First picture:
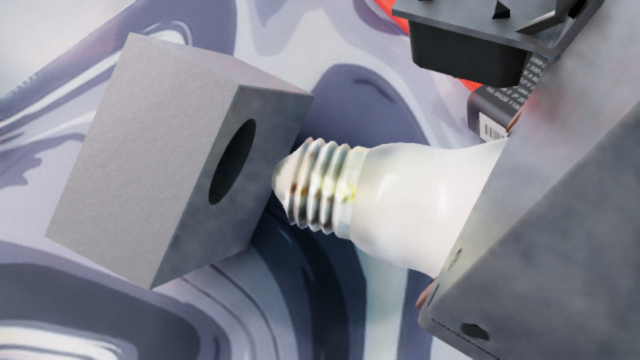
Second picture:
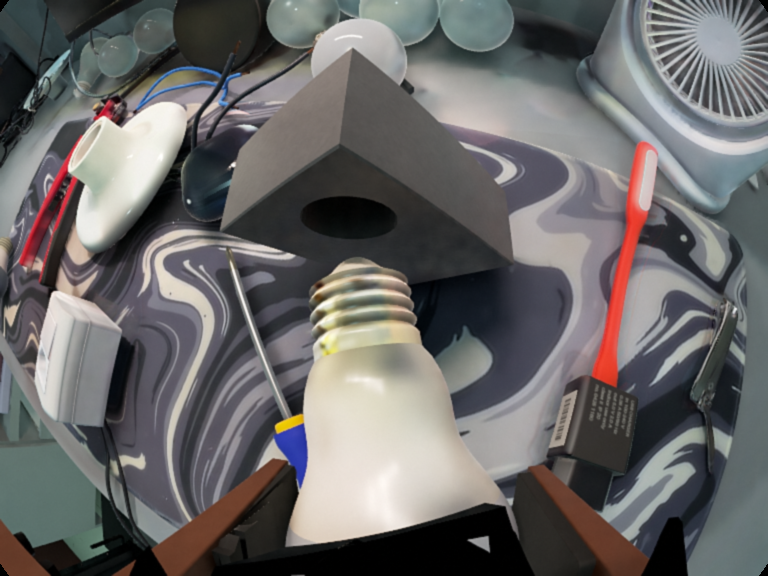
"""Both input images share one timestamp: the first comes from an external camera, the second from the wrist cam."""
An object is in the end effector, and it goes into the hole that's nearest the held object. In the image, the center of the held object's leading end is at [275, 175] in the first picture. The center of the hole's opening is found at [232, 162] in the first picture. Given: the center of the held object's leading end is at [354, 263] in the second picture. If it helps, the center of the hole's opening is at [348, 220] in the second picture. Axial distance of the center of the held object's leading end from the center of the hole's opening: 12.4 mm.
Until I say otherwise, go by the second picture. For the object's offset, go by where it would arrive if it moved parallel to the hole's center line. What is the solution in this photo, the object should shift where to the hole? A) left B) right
A
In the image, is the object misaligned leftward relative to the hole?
No
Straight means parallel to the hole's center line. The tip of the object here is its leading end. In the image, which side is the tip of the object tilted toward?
Left
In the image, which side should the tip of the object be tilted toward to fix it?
Right
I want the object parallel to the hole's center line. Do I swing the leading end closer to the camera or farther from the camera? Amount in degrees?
9 degrees closer
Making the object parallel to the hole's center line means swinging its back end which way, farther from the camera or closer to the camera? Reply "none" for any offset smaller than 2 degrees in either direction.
farther
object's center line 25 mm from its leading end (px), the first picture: [361, 194]
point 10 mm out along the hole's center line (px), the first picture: [263, 177]
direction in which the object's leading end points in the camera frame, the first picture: [-0.96, -0.21, 0.18]
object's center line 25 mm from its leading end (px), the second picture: [368, 357]
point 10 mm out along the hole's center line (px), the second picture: [346, 254]
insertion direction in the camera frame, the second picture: [0.02, -0.97, 0.24]
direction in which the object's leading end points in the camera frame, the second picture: [-0.16, -0.91, 0.37]
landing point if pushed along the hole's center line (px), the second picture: [357, 220]
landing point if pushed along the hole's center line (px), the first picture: [236, 156]
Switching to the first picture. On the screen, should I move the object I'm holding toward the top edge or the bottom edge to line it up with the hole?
bottom
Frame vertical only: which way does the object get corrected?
Toward the bottom
